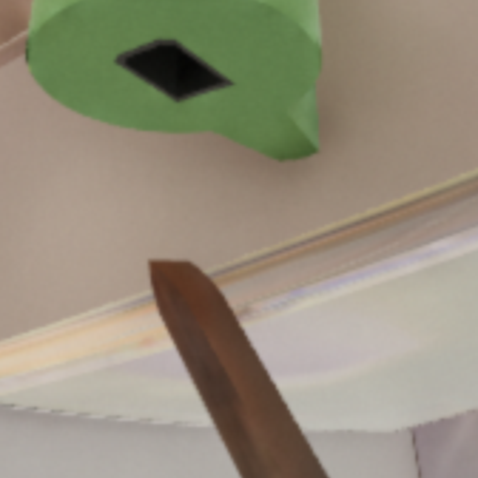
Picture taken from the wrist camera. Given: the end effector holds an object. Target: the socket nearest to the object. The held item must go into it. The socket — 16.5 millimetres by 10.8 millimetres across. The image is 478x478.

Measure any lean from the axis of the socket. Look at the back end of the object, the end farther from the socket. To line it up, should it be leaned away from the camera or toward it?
Away
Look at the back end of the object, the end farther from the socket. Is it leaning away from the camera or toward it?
Toward it
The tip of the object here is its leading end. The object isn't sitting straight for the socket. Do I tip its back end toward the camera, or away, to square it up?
Away
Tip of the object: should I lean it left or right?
Right.
